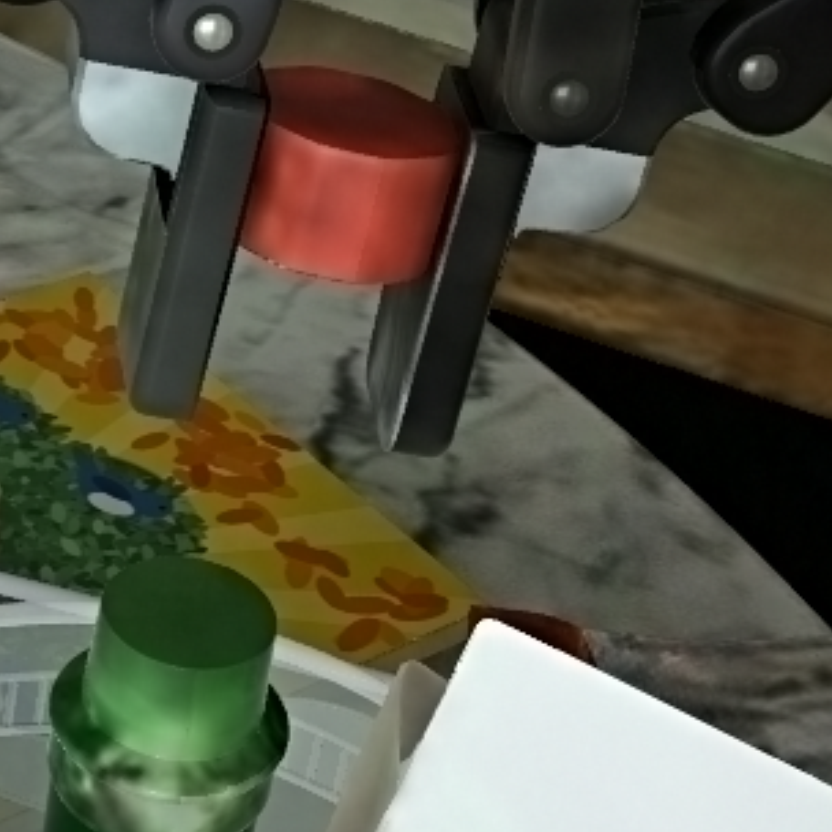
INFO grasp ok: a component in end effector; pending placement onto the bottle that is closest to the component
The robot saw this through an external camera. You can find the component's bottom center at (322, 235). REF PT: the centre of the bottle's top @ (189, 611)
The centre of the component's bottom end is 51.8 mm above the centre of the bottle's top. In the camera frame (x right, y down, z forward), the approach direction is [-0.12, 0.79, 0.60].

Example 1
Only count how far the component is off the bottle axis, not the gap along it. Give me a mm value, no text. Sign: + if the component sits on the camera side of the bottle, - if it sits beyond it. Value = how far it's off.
-1

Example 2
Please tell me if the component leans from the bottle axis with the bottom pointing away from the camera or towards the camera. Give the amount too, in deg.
9° towards

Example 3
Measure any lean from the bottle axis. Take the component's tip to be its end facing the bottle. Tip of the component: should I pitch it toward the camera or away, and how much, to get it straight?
Away, 9°
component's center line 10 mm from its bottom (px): (345, 148)
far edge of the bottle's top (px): (200, 556)
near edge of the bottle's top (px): (177, 667)
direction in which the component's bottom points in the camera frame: [-0.20, 0.87, 0.46]
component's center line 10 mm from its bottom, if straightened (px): (338, 154)
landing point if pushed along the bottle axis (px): (247, 614)
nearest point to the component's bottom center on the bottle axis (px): (259, 230)
